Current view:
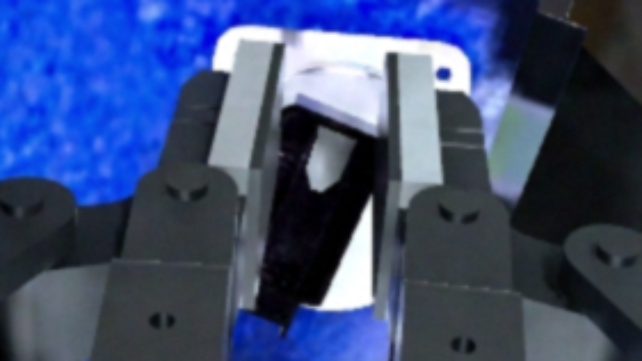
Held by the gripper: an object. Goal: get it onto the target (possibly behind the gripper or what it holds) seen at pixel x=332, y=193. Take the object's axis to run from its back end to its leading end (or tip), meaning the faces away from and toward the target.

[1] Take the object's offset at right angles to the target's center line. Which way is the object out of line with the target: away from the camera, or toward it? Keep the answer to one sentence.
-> It is out of line toward the camera.
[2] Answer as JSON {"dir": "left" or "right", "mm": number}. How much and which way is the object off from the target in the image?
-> {"dir": "left", "mm": 5.3}
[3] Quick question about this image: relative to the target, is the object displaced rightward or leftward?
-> It's displaced leftward.
